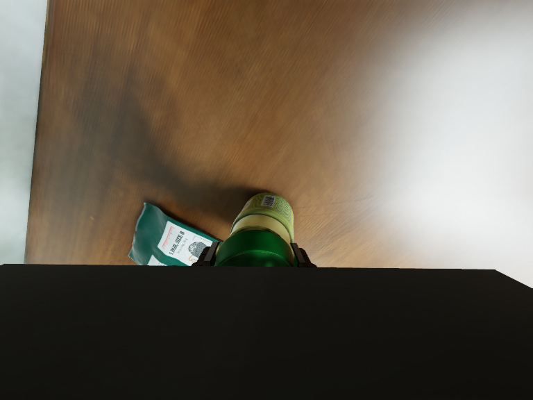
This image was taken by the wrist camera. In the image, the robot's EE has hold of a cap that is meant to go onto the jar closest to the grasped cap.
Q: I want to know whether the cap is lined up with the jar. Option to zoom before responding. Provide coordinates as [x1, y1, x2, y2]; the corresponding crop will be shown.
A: [200, 190, 320, 310]
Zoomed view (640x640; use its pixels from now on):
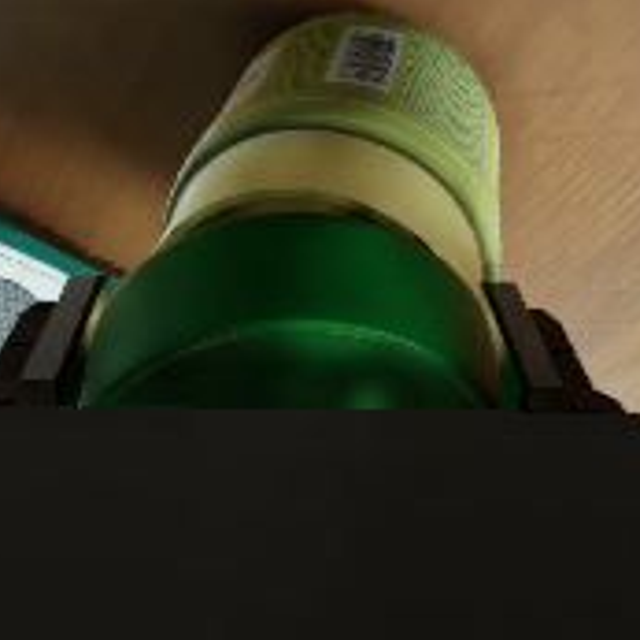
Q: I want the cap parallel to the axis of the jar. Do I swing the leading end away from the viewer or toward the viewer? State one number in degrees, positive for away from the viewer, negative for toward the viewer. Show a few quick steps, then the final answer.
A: Leading end at [293, 372]
10 mm back along its center line: [293, 420]
If it were straight, that would be at [281, 415]
The difference has a component of 2.2 px away from the viewer
At about 4.72 px/mm, that's 2.2 / 4.72 = 0.5 mm
Its tail end leans asin(0.5 / 10) = 3° that way, so its leading end points toward the viewer
=> 3
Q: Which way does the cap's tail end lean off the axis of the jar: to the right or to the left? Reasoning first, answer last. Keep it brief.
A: Leading end at [293, 372]
10 mm back along its center line: [293, 420]
If it were straight, that would be at [281, 415]
The difference has a component of 12.9 px to the right
At about 6.21 px/mm, that's 12.9 / 6.21 = 2.1 mm
Its tail end leans asin(2.1 / 10) = 12° that way, so its leading end points to the left
=> right
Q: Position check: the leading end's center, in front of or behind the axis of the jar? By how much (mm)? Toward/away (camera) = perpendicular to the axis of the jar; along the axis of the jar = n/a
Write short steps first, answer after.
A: Leading end at [293, 372], jar at [304, 338]
Gap along the axis ≈ 9.3 mm
Pushed straight on, it lands at [304, 337]
Its miss has a component of 1.2 px toward the viewer
Scale that way ≈ 4.45 px/mm
Offset = 1.2 / 4.45 = 0.3 mm
=> in front, 0.3 mm
